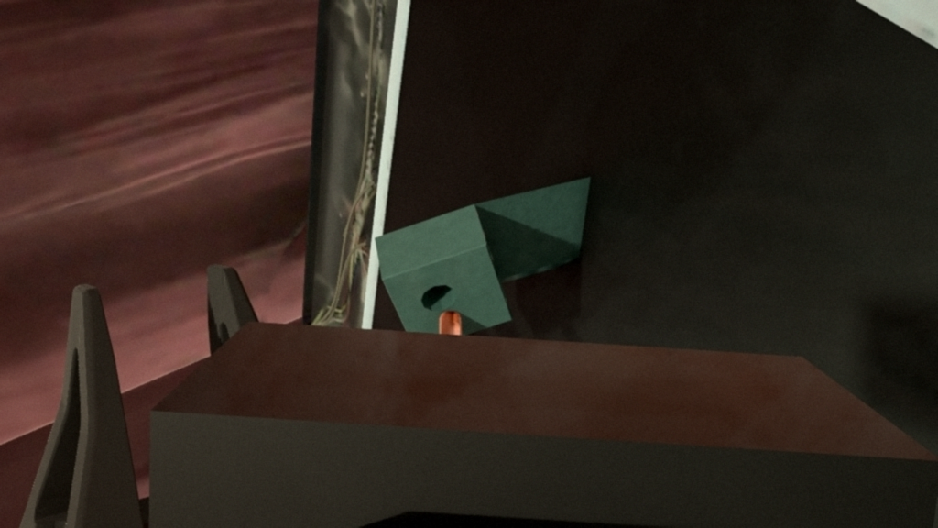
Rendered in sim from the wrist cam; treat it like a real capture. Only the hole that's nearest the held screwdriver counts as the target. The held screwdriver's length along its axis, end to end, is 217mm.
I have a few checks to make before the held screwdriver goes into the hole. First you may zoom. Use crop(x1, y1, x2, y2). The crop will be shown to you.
crop(400, 250, 520, 370)
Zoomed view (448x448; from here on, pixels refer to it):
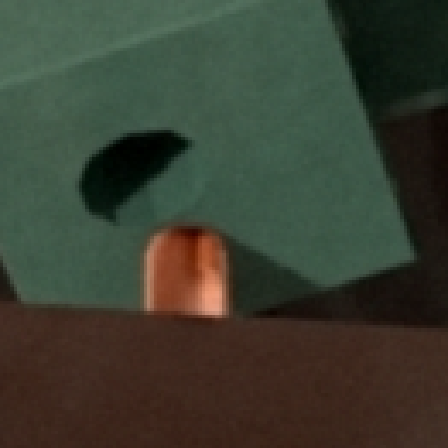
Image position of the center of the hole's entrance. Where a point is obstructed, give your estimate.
[143, 178]
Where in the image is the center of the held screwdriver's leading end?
[186, 254]
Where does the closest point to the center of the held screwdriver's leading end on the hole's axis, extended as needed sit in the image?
[145, 183]
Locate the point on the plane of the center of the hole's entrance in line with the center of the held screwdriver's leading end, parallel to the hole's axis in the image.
[184, 249]
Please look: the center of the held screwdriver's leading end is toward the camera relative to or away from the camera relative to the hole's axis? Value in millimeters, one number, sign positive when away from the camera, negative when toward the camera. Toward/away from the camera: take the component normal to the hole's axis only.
8.1
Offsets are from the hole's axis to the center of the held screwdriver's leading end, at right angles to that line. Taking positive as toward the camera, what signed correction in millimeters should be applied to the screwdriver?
+8.1 mm
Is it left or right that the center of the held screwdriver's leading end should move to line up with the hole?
Left
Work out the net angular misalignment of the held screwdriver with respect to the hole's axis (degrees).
11
